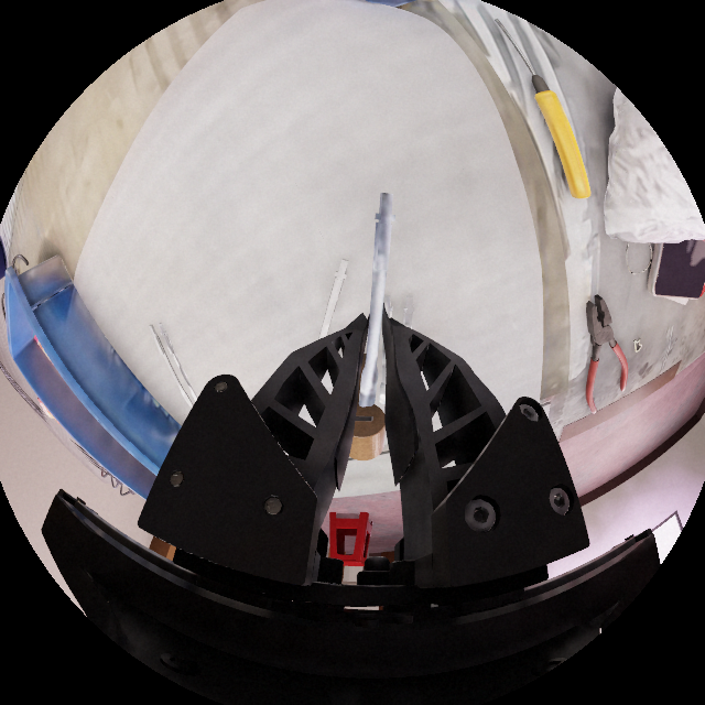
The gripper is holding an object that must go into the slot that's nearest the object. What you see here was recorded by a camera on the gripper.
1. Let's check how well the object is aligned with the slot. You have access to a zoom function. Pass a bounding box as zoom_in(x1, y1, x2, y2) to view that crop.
zoom_in(320, 360, 440, 480)
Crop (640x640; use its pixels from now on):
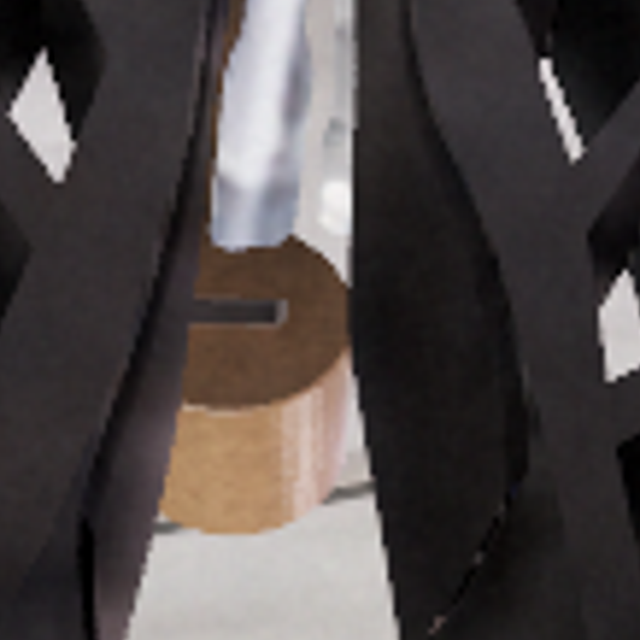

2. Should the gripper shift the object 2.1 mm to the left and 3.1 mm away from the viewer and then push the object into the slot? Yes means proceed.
No. Swing the object's tail end 5.6° to the left and 6.2° toward the viewer, pivoting on its leading end. Turn it 14.9° clockwise, as seen from its tail end. Then make that move, and guide it straight in.

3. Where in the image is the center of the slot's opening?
(230, 311)

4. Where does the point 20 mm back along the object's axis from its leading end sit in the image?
(271, 63)

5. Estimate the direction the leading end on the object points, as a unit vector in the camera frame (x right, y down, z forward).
[-0.05, 0.87, 0.49]

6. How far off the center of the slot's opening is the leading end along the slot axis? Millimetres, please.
13.1 mm

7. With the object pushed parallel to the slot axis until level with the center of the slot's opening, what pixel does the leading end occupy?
(252, 334)

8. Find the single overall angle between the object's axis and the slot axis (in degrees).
8.3°

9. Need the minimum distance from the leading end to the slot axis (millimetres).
3.8 mm
